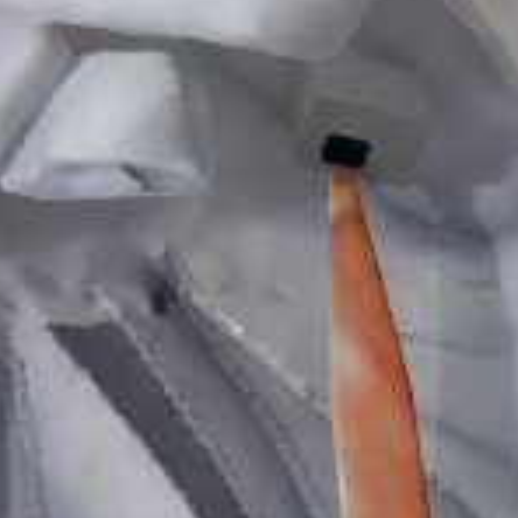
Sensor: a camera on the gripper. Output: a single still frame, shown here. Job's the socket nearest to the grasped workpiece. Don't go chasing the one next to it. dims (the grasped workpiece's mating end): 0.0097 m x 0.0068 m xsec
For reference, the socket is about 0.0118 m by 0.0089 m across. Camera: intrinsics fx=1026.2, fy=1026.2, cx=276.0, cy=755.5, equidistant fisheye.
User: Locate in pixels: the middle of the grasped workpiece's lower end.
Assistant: (340, 176)

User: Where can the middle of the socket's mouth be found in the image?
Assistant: (345, 151)

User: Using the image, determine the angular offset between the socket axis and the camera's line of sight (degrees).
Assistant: 28°

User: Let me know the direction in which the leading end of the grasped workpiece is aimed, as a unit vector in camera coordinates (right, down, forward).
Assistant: [-0.04, -0.93, 0.37]

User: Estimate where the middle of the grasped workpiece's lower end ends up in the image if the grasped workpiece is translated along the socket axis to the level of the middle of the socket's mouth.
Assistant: (336, 152)

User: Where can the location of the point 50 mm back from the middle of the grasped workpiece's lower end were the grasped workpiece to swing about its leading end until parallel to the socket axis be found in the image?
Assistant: (353, 277)

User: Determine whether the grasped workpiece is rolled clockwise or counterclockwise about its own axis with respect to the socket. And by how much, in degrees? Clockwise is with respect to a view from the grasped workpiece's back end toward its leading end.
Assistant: Can't tell exactly from this view: somewhere between 1° counterclockwise and 29° counterclockwise. A closer look or another angle would help.

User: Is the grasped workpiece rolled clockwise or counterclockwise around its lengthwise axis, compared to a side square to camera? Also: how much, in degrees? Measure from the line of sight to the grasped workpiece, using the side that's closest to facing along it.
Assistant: Unclear from this view: somewhere between 18° clockwise and 10° counterclockwise. I'd look again from closer, or from another side.

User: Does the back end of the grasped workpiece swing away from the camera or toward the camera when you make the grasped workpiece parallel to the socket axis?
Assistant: Toward

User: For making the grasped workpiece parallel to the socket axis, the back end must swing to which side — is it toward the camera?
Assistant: Yes

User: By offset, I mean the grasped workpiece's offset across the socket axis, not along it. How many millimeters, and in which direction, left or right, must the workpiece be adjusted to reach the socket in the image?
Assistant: 2.4 mm, right

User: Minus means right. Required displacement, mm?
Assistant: -2.4 mm
